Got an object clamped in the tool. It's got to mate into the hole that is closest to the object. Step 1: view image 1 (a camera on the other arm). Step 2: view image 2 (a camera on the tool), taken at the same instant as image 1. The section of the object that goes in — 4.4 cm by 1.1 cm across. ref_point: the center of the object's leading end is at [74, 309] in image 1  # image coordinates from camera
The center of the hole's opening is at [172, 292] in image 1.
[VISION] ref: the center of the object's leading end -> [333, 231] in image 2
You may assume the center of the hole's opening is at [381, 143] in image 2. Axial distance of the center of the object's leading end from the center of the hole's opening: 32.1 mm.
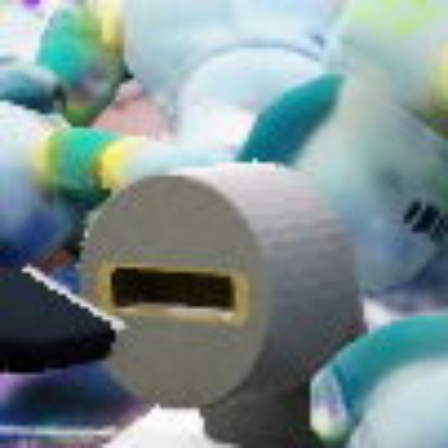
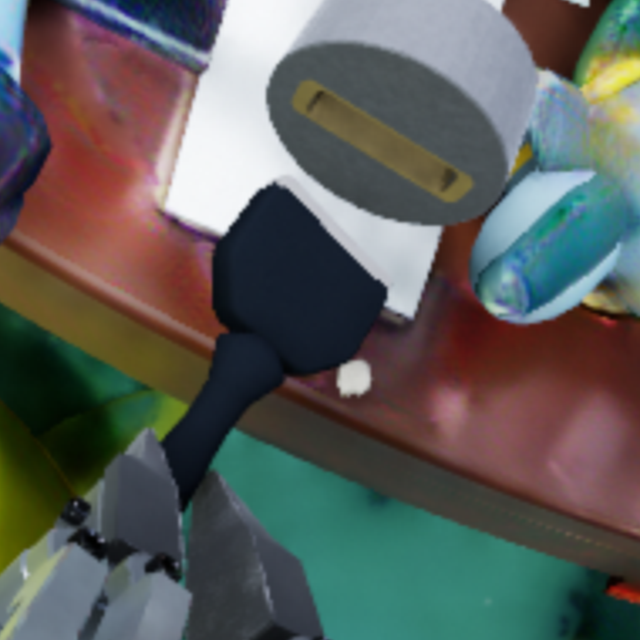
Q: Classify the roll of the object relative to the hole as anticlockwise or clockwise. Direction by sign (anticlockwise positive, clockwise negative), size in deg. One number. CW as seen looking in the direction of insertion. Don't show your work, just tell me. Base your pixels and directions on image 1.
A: -21
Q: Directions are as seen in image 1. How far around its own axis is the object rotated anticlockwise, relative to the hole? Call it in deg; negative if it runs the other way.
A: -21
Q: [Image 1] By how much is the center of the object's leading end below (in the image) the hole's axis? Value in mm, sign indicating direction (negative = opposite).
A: 0
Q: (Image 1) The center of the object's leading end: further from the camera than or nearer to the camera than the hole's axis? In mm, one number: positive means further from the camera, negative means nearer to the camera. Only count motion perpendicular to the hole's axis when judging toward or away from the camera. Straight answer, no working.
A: 0
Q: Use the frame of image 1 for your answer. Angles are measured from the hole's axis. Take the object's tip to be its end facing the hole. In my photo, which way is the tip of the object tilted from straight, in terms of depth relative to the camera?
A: Toward the camera
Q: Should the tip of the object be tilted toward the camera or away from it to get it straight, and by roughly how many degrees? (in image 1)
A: Away from the camera, 4°
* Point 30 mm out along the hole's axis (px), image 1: [82, 308]
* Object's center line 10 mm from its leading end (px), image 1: [40, 315]
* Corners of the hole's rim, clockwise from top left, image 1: [111, 266], [234, 275], [234, 319], [111, 308]
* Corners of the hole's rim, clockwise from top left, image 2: [318, 87], [461, 175], [440, 195], [304, 111]
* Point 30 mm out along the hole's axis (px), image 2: [337, 225]
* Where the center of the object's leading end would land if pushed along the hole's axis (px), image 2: [381, 142]
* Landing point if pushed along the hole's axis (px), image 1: [171, 292]
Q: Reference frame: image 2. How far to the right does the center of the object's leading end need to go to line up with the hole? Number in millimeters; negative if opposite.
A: 0
